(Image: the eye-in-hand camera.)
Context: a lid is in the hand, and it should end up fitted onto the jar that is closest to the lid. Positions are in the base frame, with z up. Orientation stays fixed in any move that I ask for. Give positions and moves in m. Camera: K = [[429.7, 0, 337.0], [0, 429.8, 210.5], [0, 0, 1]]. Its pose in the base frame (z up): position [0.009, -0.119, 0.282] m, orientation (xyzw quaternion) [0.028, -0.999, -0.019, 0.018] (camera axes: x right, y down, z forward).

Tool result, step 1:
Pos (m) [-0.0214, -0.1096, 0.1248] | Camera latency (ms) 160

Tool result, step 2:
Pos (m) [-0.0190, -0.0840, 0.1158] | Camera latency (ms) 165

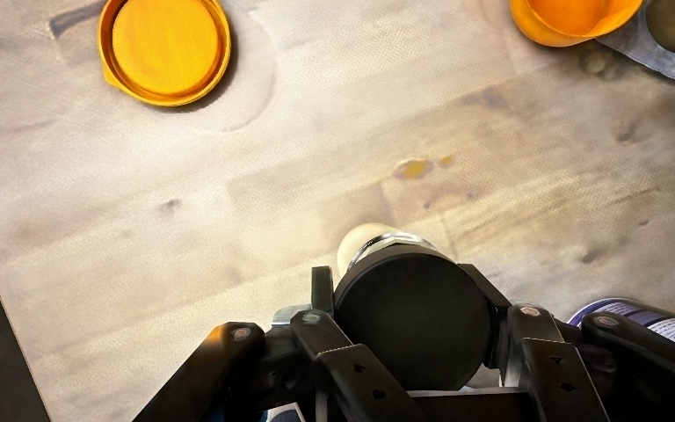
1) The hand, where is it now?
[-0.0190, -0.0840, 0.1158]
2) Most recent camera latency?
165 ms
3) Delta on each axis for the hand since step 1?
[0.0024, 0.0256, -0.0090]
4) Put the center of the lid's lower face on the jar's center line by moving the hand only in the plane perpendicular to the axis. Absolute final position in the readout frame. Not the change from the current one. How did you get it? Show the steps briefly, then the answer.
Now at [-0.0190, -0.0840, 0.1158]
Move by [-0.0067, -0.0009, 0.0000]
x: -0.0190 - 0.0067 = -0.0257
y: -0.0840 - 0.0009 = -0.0849
z: 0.1158 + 0.0000 = 0.1158
Answer: [-0.0257, -0.0849, 0.1158]
